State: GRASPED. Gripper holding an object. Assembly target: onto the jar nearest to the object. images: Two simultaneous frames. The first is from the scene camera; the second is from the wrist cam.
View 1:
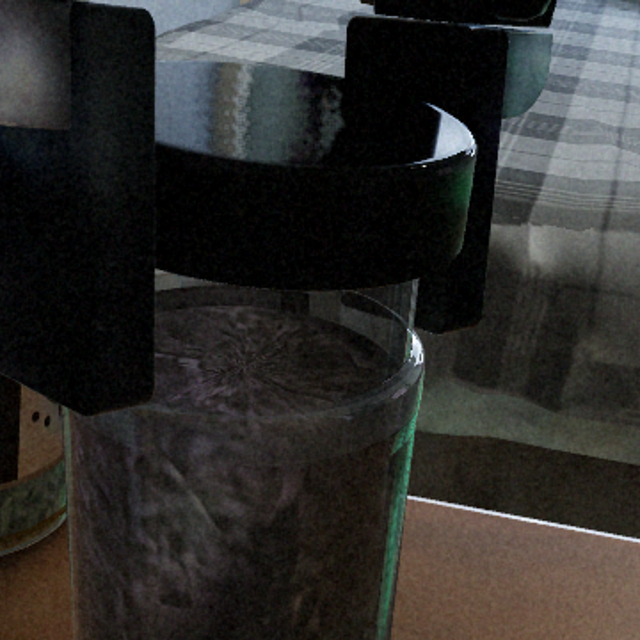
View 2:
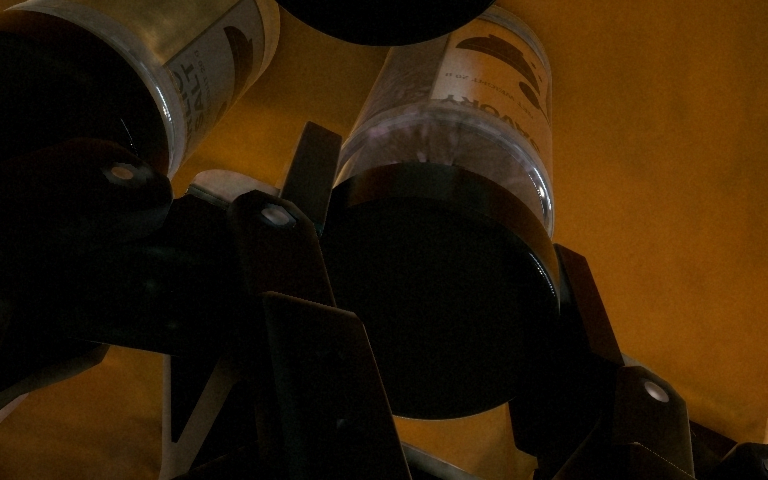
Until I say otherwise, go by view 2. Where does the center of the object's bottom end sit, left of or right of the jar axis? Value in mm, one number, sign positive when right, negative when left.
0.5
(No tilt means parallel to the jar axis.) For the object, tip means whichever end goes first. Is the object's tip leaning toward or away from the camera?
It's leaning toward the camera.
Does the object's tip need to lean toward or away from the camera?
It needs to lean away from the camera.
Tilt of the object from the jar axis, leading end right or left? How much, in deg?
1 degree left
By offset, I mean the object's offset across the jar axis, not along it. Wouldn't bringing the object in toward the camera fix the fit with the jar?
Yes
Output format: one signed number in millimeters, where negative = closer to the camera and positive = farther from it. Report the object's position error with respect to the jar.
1.9
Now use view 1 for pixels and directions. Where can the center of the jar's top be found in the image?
(245, 330)
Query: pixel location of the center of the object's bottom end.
(266, 214)
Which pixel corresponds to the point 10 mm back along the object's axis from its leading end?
(273, 126)
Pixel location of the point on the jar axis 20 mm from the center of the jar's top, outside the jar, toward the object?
(251, 167)
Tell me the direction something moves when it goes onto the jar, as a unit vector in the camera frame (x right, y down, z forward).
[-0.11, 0.87, 0.48]
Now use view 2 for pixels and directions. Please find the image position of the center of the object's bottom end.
(424, 277)
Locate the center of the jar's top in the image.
(434, 224)
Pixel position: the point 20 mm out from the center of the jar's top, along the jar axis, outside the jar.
(419, 285)
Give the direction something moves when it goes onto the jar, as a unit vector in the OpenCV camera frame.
[0.17, -0.52, 0.84]
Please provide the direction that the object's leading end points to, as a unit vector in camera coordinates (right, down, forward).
[0.16, -0.55, 0.82]
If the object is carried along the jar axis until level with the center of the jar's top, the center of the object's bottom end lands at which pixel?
(434, 233)
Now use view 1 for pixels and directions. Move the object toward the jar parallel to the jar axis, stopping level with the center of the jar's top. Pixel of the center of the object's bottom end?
(261, 333)
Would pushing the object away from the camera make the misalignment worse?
No
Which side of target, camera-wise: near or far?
Near.
